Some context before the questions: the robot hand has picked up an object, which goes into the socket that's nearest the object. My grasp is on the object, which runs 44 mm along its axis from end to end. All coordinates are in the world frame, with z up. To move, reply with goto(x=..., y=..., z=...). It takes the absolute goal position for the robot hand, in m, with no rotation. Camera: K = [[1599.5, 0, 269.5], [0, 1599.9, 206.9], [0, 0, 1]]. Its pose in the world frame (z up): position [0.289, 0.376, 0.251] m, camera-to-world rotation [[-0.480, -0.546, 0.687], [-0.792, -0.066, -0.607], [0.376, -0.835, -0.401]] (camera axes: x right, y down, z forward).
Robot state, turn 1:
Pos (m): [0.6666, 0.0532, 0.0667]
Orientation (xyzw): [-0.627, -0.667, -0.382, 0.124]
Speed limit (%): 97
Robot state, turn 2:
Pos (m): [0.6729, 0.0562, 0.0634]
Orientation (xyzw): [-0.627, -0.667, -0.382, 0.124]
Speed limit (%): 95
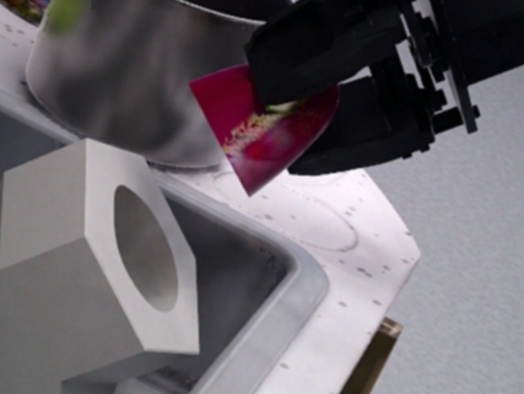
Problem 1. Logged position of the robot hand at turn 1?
[0.6666, 0.0532, 0.0667]
